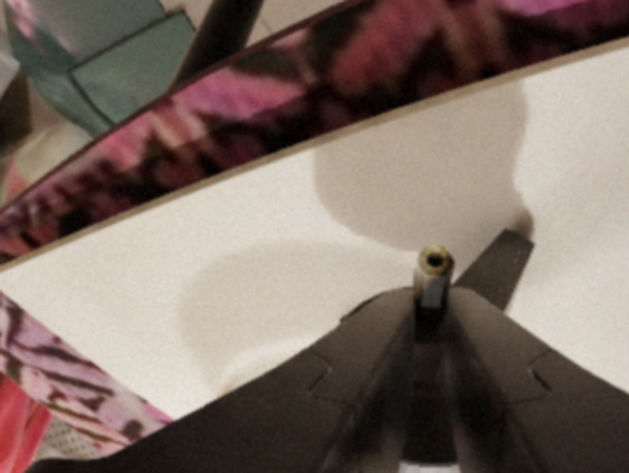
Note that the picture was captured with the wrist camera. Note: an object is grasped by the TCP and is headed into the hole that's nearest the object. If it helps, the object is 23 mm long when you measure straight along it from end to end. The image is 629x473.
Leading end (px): [426, 322]
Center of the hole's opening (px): [429, 368]
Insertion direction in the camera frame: [-0.14, 0.61, 0.78]
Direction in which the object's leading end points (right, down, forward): [-0.08, 0.49, 0.87]
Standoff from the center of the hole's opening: 6 mm
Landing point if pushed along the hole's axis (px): [422, 340]
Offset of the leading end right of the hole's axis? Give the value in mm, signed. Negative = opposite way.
-3
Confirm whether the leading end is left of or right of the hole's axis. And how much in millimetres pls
Left, 3 mm
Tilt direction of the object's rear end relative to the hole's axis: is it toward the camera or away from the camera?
Toward
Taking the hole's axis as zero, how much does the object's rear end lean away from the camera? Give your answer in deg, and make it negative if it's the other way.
-9.2
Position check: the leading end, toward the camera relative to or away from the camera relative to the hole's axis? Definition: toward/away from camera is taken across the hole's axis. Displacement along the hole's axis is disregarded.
Away
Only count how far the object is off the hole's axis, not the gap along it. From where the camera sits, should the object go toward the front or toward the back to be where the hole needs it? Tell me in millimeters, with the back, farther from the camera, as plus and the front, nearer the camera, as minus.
-6 mm
